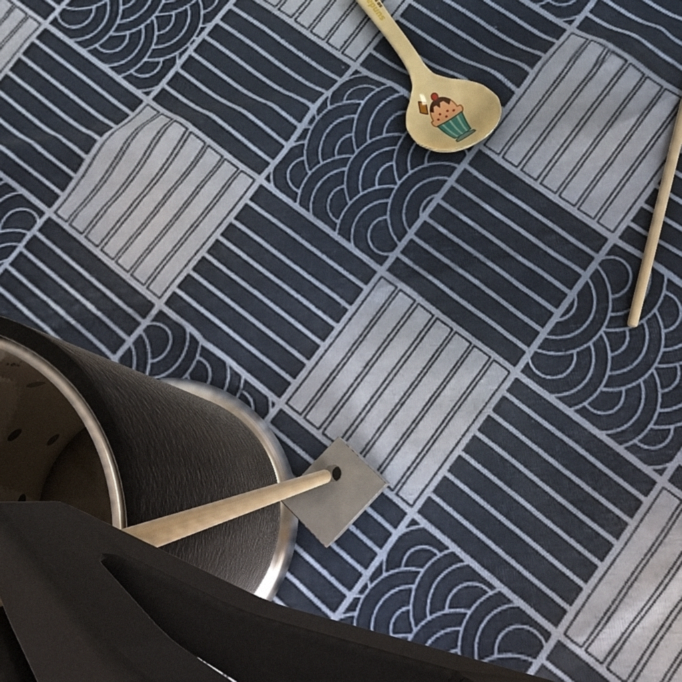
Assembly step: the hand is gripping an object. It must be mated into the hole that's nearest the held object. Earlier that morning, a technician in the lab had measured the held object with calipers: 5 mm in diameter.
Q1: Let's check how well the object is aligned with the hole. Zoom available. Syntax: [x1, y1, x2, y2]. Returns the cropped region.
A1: [260, 430, 360, 530]
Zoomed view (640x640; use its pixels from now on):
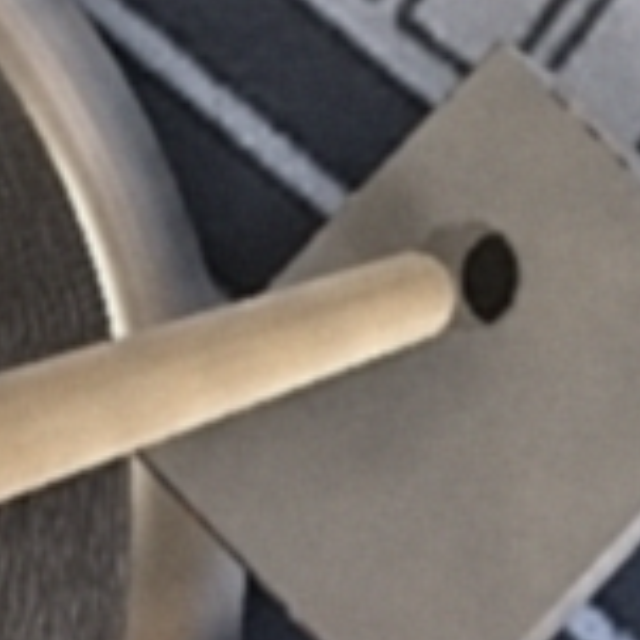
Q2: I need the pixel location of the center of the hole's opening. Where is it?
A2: (465, 275)
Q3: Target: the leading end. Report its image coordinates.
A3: (415, 295)
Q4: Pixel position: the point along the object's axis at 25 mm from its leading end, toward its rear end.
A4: (311, 330)
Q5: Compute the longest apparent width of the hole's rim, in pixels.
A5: 112
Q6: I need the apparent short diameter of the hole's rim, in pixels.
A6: 107
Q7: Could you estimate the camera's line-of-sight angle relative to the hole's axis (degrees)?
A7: 6
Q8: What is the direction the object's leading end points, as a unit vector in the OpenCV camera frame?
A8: [0.19, 0.12, 0.97]
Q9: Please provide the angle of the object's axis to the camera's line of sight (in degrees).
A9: 13
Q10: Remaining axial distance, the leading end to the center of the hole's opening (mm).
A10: Can't tell exactly when looking along the axis: about 0 to 16 mm. A side view would settle it.
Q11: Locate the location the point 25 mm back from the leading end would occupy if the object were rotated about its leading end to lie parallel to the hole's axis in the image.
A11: (359, 292)
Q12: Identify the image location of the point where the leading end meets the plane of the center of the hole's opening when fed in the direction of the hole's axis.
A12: (422, 295)
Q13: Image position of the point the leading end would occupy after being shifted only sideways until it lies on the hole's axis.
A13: (458, 274)
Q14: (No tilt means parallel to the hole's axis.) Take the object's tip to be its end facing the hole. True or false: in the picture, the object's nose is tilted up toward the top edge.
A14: True
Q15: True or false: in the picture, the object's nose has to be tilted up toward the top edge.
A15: False
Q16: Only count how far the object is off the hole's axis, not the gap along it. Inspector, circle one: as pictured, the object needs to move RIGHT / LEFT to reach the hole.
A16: Right
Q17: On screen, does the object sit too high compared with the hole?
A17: No
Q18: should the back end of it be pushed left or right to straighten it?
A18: right
